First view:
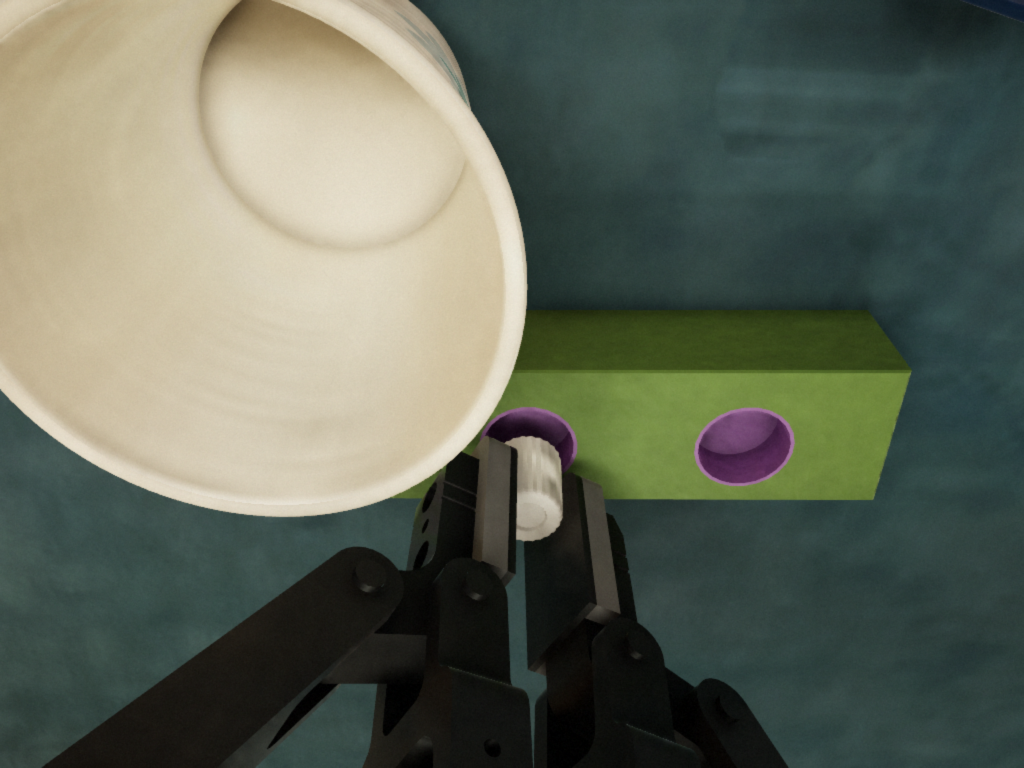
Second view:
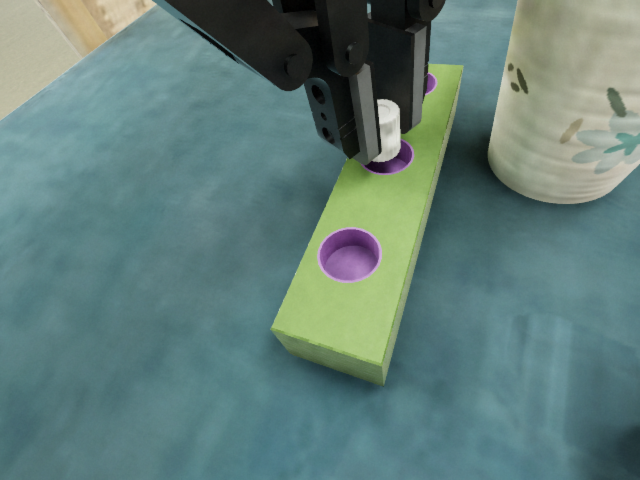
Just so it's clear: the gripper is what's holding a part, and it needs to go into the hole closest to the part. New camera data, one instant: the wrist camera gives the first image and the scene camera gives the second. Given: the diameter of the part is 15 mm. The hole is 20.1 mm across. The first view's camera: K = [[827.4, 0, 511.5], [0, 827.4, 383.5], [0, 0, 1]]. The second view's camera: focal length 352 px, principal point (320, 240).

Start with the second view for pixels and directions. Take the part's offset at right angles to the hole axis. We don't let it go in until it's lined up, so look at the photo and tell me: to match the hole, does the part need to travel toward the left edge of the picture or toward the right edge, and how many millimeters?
Toward the right edge, 2.0 mm
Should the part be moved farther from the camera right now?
No
